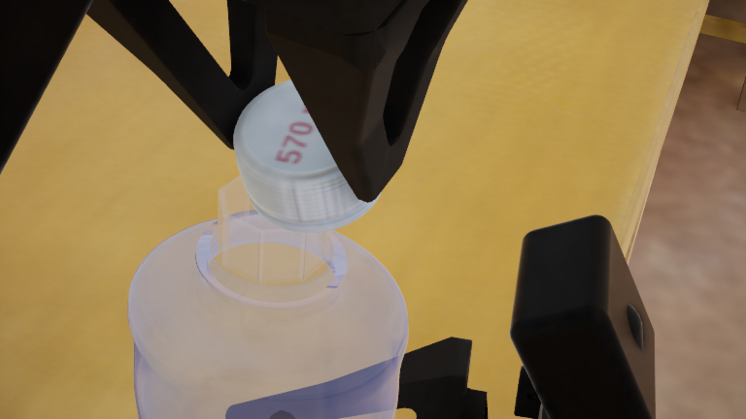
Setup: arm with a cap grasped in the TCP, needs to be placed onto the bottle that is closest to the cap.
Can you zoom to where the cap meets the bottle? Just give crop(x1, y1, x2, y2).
crop(180, 40, 520, 380)
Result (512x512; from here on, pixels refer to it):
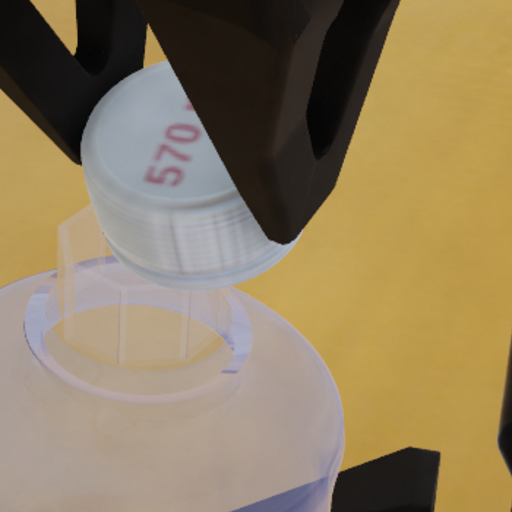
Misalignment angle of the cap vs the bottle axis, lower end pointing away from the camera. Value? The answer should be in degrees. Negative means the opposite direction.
+15
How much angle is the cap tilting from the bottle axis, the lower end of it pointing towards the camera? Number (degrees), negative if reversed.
-15
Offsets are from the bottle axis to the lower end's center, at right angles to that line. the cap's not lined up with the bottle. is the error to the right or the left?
to the right
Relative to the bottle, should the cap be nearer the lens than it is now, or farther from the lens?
Farther
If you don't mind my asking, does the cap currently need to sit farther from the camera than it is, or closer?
farther
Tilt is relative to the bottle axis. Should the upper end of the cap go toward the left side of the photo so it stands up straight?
No
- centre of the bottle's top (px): (144, 240)
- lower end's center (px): (206, 211)
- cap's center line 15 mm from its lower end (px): (193, 145)
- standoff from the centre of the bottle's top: 7.4 mm
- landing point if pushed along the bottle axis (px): (203, 250)
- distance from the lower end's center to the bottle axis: 9.6 mm
